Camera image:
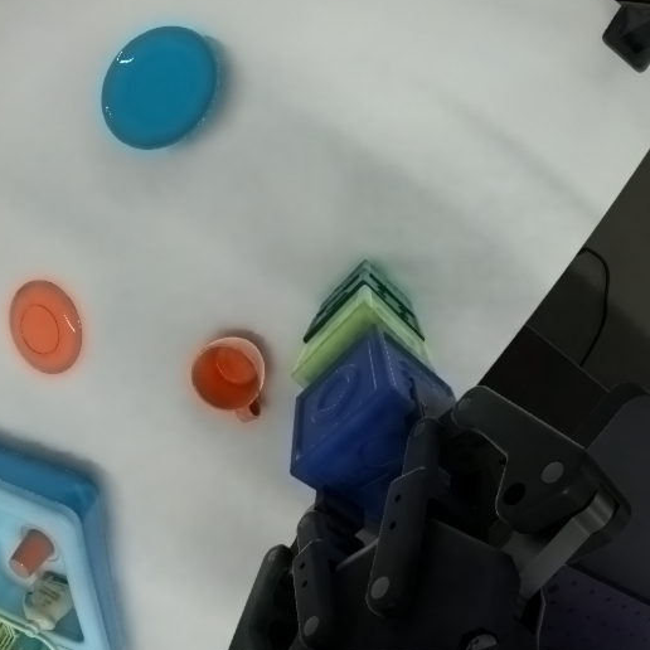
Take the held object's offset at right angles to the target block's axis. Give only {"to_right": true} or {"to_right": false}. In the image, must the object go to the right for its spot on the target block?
{"to_right": false}
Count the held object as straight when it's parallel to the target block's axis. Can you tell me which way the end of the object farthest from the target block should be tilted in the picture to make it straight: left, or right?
Left
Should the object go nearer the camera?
Yes
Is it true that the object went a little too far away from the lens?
Yes
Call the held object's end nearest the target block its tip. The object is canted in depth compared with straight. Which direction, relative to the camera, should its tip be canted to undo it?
Away from the camera
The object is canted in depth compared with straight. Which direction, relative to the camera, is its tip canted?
Toward the camera
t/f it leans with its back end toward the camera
false
